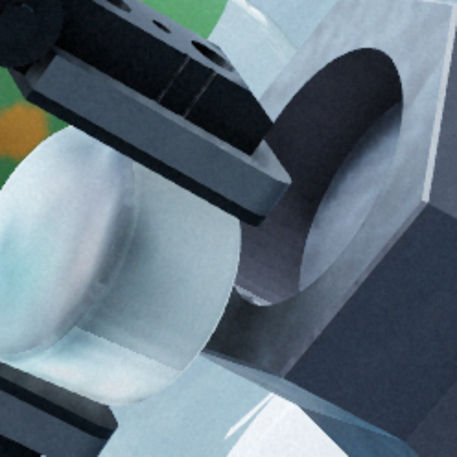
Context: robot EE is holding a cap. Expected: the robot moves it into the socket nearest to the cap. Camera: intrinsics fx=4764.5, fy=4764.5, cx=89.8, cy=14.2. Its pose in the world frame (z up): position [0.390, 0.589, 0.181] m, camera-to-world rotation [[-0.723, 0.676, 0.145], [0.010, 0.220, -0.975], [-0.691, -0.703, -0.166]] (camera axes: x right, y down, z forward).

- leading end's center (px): (161, 289)
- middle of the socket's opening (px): (314, 175)
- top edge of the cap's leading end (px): (219, 175)
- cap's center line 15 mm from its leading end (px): (68, 244)
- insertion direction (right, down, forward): [0.81, 0.44, 0.39]
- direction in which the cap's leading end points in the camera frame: [0.76, 0.39, 0.51]

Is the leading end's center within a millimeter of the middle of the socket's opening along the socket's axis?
no
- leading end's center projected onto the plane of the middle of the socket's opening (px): (239, 330)
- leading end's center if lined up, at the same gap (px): (237, 134)

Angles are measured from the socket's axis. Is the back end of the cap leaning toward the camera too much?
Yes

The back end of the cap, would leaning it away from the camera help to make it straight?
Yes

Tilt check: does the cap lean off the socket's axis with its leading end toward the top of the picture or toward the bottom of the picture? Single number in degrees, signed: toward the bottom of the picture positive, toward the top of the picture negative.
-1.4

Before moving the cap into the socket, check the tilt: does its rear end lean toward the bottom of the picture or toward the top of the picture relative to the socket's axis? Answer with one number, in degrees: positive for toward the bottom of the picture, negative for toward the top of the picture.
1.4

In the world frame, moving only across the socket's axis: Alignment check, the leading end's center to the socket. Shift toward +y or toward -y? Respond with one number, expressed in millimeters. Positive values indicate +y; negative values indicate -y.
-6

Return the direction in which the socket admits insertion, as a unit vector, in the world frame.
[-0.23, -0.28, -0.93]

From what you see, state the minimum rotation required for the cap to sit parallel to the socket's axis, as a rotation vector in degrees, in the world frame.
[7, 0, -2]
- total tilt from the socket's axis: 7.7 degrees
